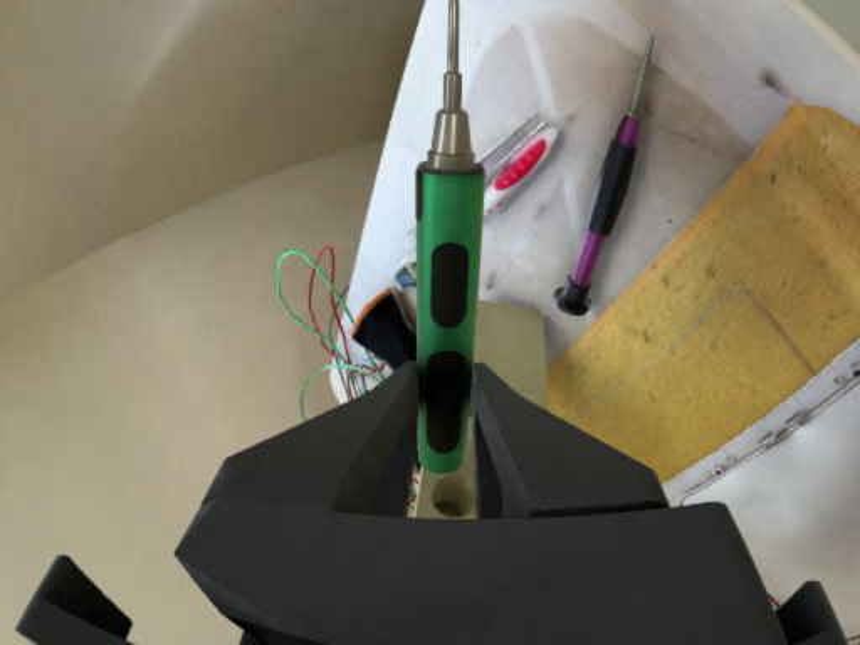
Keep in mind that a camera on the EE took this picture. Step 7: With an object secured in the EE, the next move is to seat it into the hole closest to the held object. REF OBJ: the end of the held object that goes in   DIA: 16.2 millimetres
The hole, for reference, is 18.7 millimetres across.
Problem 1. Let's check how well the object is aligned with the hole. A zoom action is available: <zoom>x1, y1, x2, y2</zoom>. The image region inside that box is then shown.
<zoom>290, 290, 590, 590</zoom>
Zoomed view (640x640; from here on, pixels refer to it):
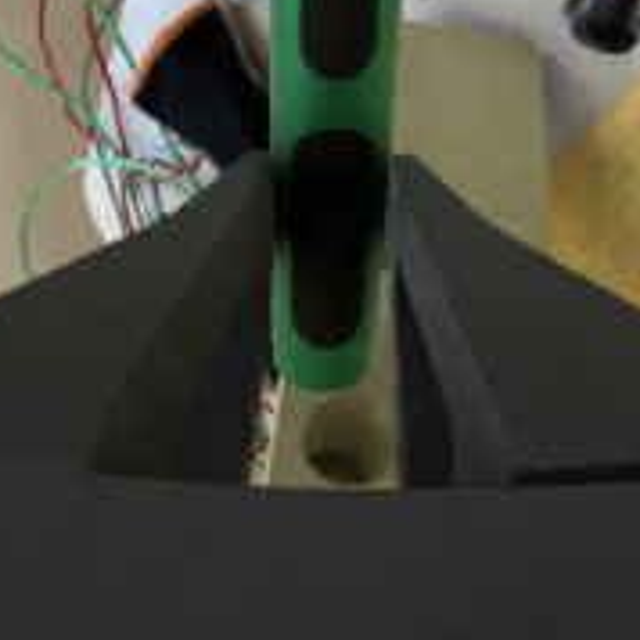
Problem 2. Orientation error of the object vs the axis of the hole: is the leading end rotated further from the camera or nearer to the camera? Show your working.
If it were straight, the object would be seen about 27° from end-on
It's seen about 41° from end-on
Its back end leans 41 - 27 = 14° further from the camera, so its leading end points nearer to the camera
So: Nearer
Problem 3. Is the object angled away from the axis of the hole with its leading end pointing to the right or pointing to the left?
Right
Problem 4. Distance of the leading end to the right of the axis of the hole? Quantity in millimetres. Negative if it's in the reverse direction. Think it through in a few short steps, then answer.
Leading end at (323,357), hole at (350,439)
Gap along the axis ≈ 29.7 mm
Pushed straight in, it lands at (304,426)
Its miss has a component of 47.9 px to the left
Scale that way ≈ 5.35 px/mm
Offset = 47.9 / 5.35 = 9.0 mm
So: -9.0
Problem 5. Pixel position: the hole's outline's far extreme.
(364,397)
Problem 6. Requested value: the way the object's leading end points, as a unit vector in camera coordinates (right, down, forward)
[-0.01, 0.86, 0.52]
